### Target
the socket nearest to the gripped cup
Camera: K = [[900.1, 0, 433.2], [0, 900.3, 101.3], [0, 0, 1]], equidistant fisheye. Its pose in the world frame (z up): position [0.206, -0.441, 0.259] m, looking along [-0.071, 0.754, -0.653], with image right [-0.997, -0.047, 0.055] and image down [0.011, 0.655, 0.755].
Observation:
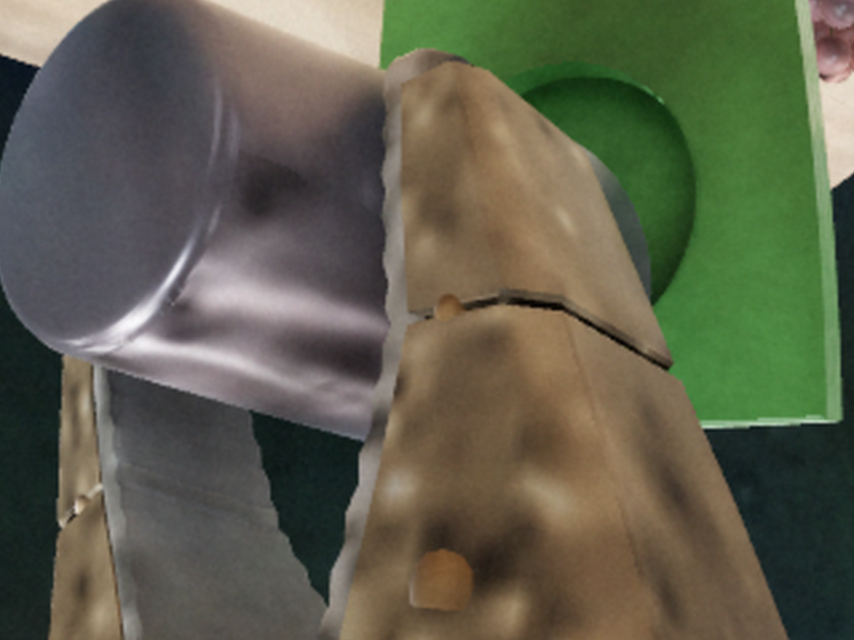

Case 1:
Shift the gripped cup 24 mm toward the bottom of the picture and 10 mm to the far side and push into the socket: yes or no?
No. That move goes the wrong way. Shift the gripped cup 24 mm toward the top of the picture and 10 mm to the far side. Then guide it straight in.

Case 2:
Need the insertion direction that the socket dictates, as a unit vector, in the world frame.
[-0.58, 0.78, -0.23]

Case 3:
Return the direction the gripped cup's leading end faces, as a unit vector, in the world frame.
[-0.58, 0.78, -0.24]

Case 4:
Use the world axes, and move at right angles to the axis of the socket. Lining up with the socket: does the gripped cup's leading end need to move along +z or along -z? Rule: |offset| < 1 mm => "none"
-z
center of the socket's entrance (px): (547, 206)
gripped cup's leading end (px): (484, 293)
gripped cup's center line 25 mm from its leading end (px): (421, 274)
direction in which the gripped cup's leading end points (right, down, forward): [0.53, 0.32, 0.78]
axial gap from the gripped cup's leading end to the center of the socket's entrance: 28 mm
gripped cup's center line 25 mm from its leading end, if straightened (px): (420, 273)
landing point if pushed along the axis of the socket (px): (541, 311)
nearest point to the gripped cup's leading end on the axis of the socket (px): (493, 176)
